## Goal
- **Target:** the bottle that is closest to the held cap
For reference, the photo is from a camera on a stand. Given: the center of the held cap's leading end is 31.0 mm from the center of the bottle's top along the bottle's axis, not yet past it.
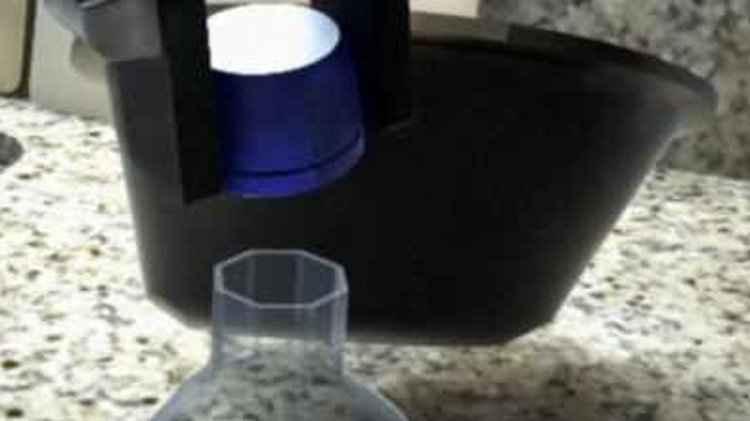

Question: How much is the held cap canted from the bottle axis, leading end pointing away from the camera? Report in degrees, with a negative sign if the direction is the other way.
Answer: 9
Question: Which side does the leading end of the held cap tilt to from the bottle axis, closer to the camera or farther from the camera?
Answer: Farther
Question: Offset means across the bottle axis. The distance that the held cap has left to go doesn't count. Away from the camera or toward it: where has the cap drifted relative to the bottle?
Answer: Toward it
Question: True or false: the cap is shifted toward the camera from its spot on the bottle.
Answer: True
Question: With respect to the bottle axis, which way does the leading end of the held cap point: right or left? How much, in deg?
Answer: Right, 5 deg
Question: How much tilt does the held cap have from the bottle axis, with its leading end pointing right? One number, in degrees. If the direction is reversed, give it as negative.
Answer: 5
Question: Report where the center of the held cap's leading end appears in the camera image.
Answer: (271, 151)
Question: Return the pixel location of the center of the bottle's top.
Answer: (280, 277)
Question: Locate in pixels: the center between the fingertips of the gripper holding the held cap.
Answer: (275, 143)
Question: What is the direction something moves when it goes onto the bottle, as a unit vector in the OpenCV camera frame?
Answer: [-0.05, 0.92, 0.38]
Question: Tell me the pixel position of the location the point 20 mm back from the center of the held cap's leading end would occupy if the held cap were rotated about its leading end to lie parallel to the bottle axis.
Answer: (276, 38)
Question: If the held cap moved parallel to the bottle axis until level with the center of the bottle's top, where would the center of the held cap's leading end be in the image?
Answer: (264, 314)
